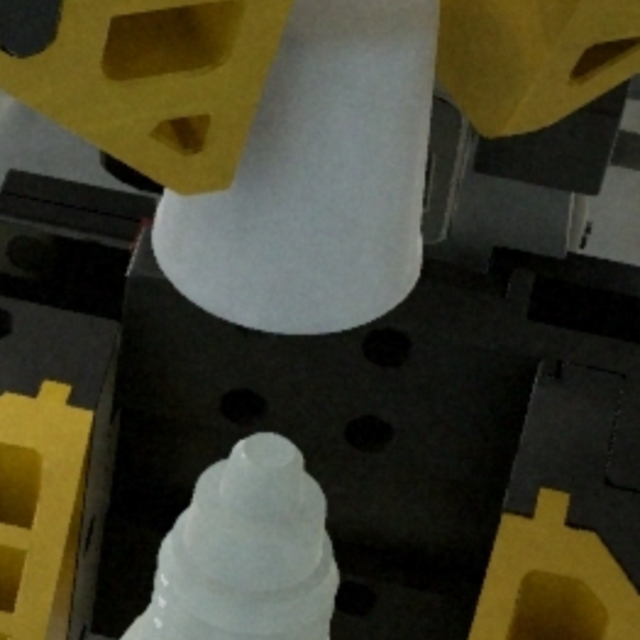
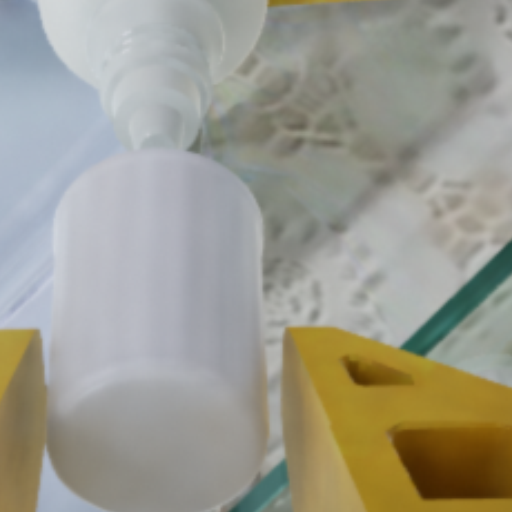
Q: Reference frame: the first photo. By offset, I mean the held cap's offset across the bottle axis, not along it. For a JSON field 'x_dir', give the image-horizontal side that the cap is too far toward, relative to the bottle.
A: left
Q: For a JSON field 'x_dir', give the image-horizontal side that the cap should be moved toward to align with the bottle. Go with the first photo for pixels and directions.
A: right
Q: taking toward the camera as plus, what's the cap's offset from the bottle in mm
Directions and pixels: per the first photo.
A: -2.6 mm
